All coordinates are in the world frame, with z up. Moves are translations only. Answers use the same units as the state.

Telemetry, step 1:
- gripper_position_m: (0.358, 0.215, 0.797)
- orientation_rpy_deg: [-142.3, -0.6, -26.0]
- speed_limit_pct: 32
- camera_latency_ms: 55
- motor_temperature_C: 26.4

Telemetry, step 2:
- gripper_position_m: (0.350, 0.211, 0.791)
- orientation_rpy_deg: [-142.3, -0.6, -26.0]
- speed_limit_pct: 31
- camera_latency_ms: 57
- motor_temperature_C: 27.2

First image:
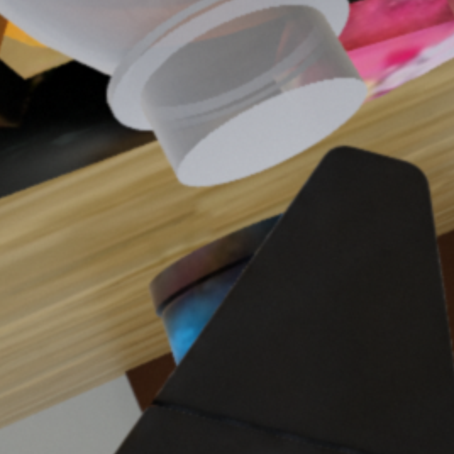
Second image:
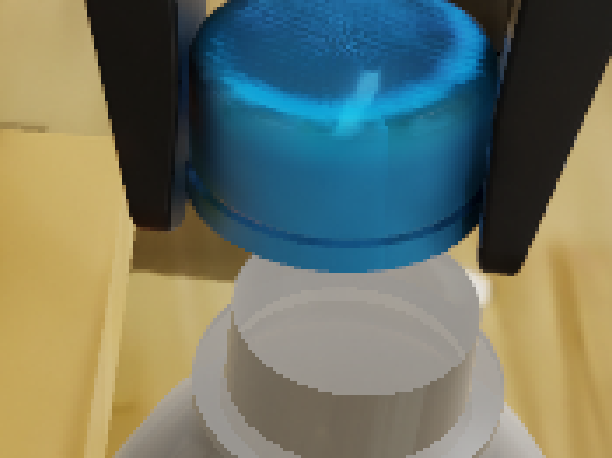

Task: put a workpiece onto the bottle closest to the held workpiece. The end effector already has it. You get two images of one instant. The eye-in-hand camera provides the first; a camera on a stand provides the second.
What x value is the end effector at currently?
0.350 m
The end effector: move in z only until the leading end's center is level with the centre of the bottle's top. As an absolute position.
(0.350, 0.211, 0.779)
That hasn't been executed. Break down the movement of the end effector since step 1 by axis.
(-0.008, -0.004, -0.006)
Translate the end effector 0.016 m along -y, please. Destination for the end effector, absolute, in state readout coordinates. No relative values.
(0.350, 0.195, 0.791)
